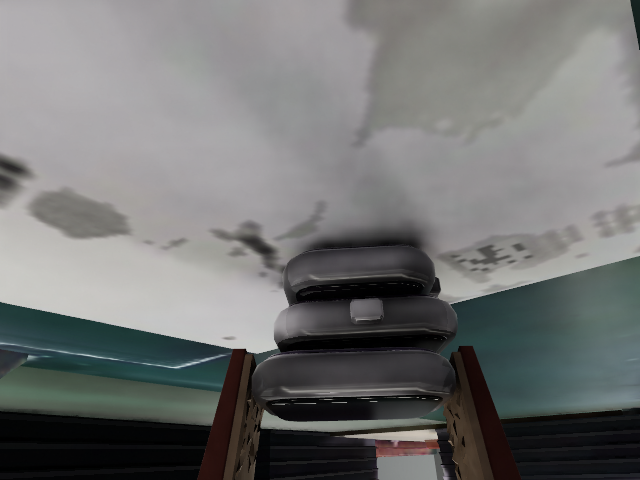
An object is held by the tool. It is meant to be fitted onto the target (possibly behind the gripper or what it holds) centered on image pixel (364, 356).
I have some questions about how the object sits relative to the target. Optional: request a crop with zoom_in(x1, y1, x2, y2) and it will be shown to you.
zoom_in(140, 150, 470, 480)
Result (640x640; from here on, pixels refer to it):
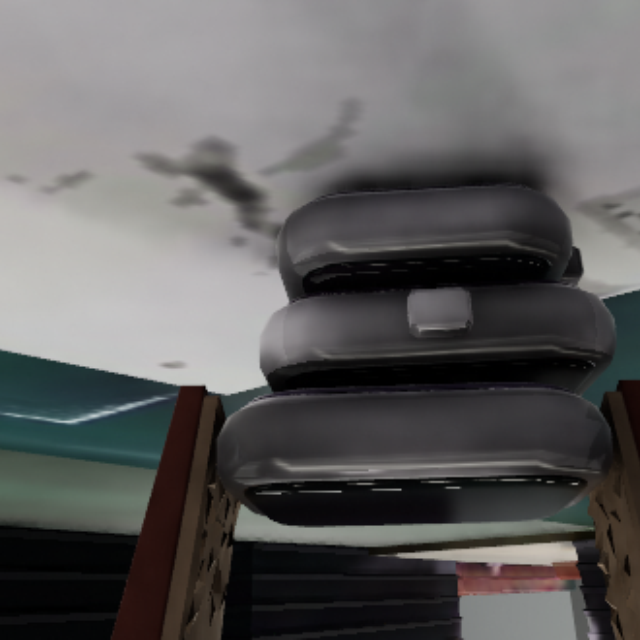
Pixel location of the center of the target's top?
[435, 400]
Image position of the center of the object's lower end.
[408, 406]
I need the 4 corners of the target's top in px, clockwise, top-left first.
[275, 378], [609, 361], [559, 417], [302, 429]
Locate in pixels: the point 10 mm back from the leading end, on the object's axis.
[412, 478]
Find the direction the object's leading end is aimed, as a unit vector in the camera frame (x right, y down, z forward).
[-0.02, -0.87, 0.49]
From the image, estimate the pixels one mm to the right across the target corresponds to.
6.6
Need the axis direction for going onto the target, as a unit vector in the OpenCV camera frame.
[-0.04, -0.89, 0.46]
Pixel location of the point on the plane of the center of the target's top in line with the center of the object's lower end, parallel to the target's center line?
[407, 394]
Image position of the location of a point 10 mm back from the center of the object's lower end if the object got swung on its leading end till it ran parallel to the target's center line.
[413, 478]
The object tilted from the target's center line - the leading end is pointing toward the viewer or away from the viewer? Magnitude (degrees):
away, 2°
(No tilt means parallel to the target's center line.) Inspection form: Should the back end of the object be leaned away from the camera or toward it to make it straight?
The back end should be leaned 2° away from the camera.
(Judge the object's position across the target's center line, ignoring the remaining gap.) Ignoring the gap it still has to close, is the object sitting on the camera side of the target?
Yes
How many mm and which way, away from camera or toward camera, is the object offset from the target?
5.0 mm toward the camera.
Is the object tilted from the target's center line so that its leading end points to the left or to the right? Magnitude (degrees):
right, 1°
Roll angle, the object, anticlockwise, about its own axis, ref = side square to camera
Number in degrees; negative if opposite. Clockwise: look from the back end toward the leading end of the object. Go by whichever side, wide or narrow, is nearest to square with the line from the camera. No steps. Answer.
-1
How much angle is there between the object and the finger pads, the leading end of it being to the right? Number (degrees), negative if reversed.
-1
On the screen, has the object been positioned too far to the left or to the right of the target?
It has been positioned too far to the left.
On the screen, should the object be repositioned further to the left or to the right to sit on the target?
It should be repositioned further to the right.
